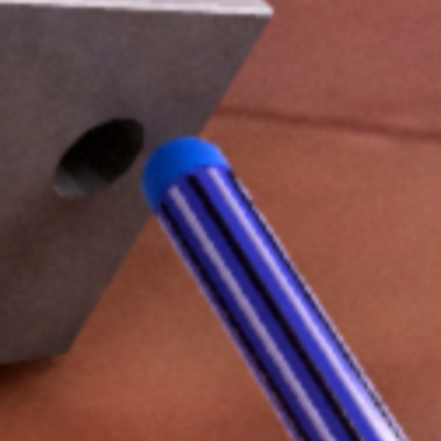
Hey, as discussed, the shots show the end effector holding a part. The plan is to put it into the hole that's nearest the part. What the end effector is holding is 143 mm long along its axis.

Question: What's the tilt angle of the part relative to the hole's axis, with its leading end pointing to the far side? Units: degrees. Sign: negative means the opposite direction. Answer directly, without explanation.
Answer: 5.2
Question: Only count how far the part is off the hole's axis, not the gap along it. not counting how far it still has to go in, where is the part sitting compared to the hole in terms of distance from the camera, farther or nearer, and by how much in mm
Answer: farther, 1.7 mm
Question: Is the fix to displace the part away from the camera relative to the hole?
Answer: No
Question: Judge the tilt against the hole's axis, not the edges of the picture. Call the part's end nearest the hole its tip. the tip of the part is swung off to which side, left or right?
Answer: right
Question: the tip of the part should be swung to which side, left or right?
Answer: left
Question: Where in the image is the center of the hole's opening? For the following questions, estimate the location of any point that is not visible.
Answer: (100, 157)
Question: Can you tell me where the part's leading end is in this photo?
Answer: (173, 159)
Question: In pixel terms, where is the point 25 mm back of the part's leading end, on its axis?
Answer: (318, 390)
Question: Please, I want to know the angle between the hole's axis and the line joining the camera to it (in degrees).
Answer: 57.0 degrees
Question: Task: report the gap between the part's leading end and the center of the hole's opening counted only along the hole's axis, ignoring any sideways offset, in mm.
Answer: 3.5 mm
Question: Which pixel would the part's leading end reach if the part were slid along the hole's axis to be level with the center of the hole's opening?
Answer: (148, 133)
